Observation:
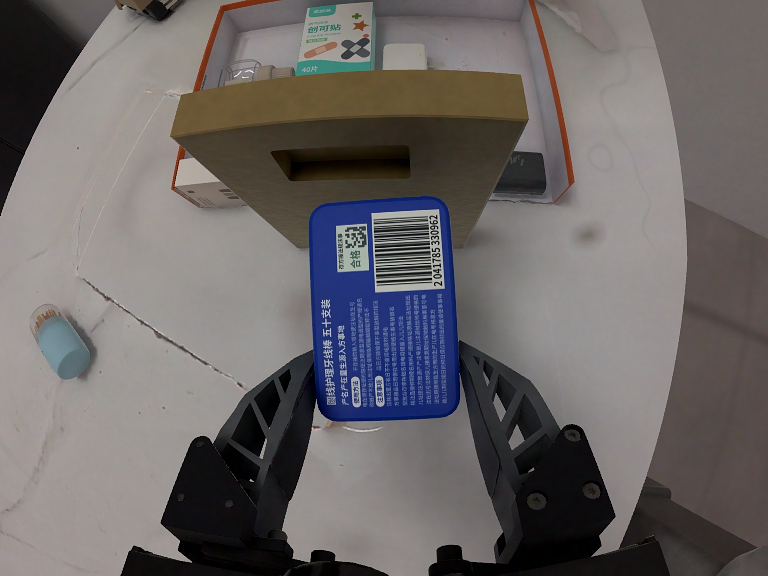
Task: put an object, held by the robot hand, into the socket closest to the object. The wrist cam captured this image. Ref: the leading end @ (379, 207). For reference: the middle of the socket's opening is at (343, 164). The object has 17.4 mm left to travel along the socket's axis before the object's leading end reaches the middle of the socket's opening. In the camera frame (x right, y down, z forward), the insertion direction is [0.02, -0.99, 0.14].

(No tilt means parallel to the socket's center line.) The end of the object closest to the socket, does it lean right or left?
It leans left.
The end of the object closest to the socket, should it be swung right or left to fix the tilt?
It should be swung right.
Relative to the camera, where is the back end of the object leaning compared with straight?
Away from the camera
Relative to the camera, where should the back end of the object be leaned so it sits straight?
Toward the camera
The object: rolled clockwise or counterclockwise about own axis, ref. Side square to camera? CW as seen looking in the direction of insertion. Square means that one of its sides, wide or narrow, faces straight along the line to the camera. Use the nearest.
counterclockwise
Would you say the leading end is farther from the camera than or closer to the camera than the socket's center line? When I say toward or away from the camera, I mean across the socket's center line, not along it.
farther
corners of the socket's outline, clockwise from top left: (268, 151), (410, 145), (410, 178), (290, 181)
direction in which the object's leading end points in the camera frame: [-0.05, -1.00, 0.07]
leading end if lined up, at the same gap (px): (341, 201)
